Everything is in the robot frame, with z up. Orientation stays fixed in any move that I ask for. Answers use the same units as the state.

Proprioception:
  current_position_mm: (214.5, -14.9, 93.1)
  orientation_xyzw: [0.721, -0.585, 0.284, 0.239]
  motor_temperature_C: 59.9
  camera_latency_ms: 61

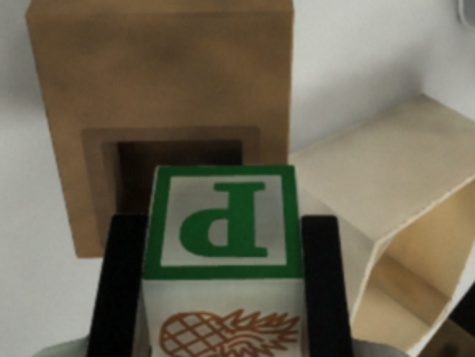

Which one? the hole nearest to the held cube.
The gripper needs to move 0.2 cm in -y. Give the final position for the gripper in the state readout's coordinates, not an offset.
(214.5, -16.9, 93.1)
